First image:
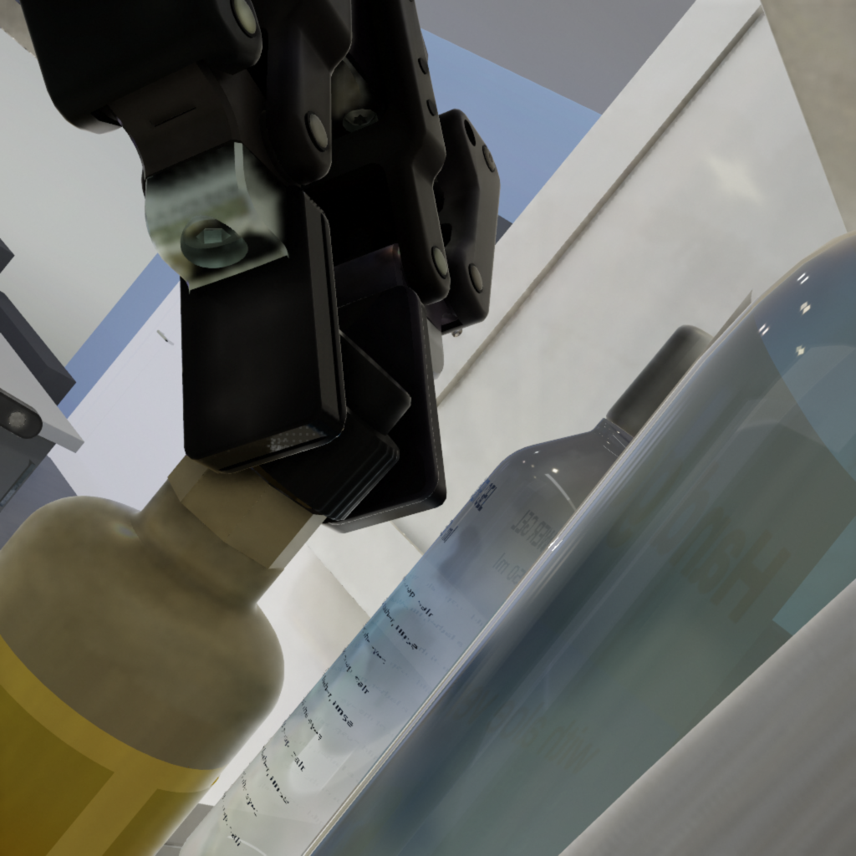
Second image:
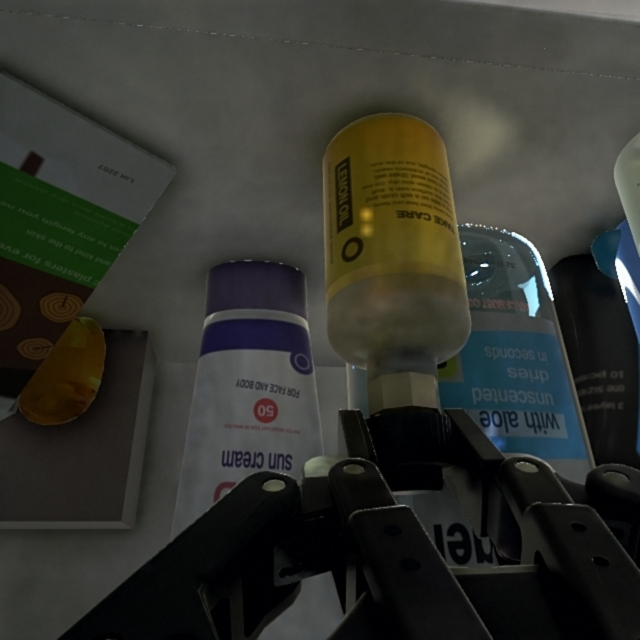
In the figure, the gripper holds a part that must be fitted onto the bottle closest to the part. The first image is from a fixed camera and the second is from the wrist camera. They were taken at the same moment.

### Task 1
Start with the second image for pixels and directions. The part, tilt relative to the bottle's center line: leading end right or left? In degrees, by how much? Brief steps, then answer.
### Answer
Leading end at x=403, y=421
20 mm back along its center line: x=410, y=490
If it were straight, that would be at x=409, y=490
The difference has a component of 0.3 px right
At about 3.52 px/mm, that's 0.3 / 3.52 = 0.1 mm
Its rear end leans asin(0.1 / 20) = 0° that way
Answer: 0°
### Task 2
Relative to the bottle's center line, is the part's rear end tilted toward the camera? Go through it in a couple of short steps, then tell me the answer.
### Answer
Leading end at x=403, y=421
20 mm back along its center line: x=410, y=490
If it were straight, that would be at x=409, y=490
The difference has a component of 0.5 px away from the camera
At about 0.46 px/mm, that's 0.5 / 0.46 = 1.1 mm
Its rear end leans asin(1.1 / 20) = 3° that way, so its leading end points toward the camera
Answer: no
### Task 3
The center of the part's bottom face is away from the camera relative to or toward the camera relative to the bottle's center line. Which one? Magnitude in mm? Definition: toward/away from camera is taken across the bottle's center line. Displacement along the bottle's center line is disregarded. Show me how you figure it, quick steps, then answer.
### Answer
The second image: leading end at x=403, y=421, bottle at x=405, y=415
The first image: leading end at x=274, y=459, bottle at x=270, y=470
Let g be the gap along the axis, d the offset away from the second image's camera, and s the offset to the right in the second image
s ≈ -0.7 mm
In the second image it looks 1.6 mm out along the axis: 0.97 g + 0.25 d = 1.6
In the first image it looks -0.5 mm across the axis (right is positive): 0.9 d + 0.44 s = -0.5
Solving: g = 1.7 mm, d = -0.2 mm
Answer: 0.2 mm toward
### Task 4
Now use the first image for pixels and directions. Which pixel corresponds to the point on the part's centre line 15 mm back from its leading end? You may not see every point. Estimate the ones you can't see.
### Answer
x=342, y=385
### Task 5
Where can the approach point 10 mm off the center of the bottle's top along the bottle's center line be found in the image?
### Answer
x=312, y=418
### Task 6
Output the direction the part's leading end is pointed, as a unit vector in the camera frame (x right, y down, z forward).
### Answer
[-0.68, 0.73, 0.04]
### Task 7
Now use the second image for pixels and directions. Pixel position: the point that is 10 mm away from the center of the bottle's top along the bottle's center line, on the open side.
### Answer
x=408, y=448
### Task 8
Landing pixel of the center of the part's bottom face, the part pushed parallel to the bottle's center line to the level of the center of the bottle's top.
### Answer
x=403, y=415
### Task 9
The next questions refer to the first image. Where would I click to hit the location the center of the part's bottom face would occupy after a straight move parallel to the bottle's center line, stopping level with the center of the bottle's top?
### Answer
x=267, y=468
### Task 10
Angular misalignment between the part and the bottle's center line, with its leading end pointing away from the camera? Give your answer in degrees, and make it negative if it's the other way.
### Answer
1
